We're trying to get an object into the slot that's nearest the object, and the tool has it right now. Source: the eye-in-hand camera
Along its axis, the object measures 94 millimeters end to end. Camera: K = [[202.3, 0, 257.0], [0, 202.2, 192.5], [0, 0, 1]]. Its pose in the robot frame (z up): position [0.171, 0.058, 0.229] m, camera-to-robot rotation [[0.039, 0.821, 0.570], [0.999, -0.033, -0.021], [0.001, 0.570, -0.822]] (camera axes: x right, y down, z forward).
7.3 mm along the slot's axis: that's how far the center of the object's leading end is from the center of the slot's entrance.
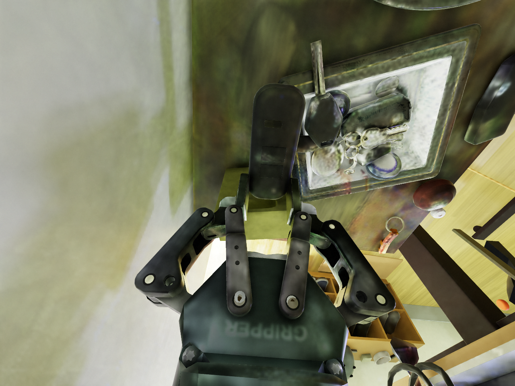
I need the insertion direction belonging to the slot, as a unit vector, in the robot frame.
[1.00, 0.02, 0.00]
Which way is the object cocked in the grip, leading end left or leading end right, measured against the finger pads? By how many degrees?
Left, 1°
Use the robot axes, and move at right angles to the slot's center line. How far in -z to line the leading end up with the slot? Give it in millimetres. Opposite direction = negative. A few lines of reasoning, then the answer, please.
Move right ≈ -9.0 mm, along [-0.02, 1.00, -0.02]
Move away from the camera ≈ 0.9 mm, along [0.00, -0.02, -1.00]
z: -9.0 × -0.02 + 0.9 × -1.0 = -0.7 mm
Answer: 0.7
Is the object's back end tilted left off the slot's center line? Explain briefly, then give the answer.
Leading end at [266, 197]
50 mm back along its center line: [273, 146]
If it were straight, that would be at [264, 146]
The difference has a component of 9.1 px right
At about 1.28 px/mm, that's 9.1 / 1.28 = 7.1 mm
Its back end leans asin(7.1 / 50) = 8° that way, so its leading end points left
Answer: No
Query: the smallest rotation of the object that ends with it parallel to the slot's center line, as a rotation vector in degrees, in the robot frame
[0, -2, 8]
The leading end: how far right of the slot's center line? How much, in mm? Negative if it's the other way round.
9.0
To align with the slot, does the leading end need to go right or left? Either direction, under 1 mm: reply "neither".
Left
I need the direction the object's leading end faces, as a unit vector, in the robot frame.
[0.99, -0.12, -0.03]
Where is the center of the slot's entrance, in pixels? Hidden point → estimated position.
[257, 203]
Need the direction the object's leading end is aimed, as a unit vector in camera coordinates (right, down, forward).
[-0.08, 0.80, 0.59]
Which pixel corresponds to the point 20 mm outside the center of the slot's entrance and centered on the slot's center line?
[255, 186]
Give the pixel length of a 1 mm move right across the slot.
1.0
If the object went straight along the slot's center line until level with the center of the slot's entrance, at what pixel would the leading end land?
[266, 203]
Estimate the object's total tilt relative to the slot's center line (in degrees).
8°
